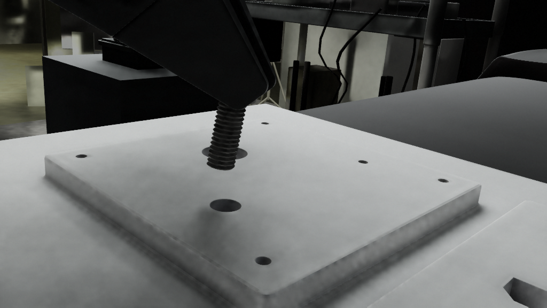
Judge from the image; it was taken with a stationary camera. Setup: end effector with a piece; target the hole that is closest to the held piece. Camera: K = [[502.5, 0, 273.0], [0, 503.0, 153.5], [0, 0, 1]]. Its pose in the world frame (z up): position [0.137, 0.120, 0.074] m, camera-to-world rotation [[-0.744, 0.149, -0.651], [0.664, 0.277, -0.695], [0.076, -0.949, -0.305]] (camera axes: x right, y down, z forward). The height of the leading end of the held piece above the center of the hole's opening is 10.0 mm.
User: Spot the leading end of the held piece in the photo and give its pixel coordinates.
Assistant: (220, 165)

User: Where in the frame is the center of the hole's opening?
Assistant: (225, 205)

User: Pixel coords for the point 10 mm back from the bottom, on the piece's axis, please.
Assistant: (226, 133)

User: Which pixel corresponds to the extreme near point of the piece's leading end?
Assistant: (220, 170)

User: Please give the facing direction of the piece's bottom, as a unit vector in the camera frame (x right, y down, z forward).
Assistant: [-0.21, 0.94, 0.26]

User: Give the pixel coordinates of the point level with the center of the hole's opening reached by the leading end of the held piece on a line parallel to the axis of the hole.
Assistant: (219, 197)

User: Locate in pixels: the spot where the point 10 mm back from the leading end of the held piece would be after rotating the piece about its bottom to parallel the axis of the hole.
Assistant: (222, 132)

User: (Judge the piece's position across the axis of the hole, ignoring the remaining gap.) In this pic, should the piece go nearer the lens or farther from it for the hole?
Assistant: Nearer

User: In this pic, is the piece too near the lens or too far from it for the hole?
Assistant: Too far

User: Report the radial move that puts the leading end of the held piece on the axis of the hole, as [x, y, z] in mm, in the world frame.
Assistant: [1.6, 5.4, 0.0]

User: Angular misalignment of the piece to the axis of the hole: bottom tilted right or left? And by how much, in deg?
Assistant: 8° left

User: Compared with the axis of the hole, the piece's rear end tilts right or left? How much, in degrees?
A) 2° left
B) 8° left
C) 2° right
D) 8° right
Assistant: D

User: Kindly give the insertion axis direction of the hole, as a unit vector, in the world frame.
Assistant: [0.00, 0.00, -1.00]

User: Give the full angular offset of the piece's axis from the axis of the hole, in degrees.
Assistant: 8
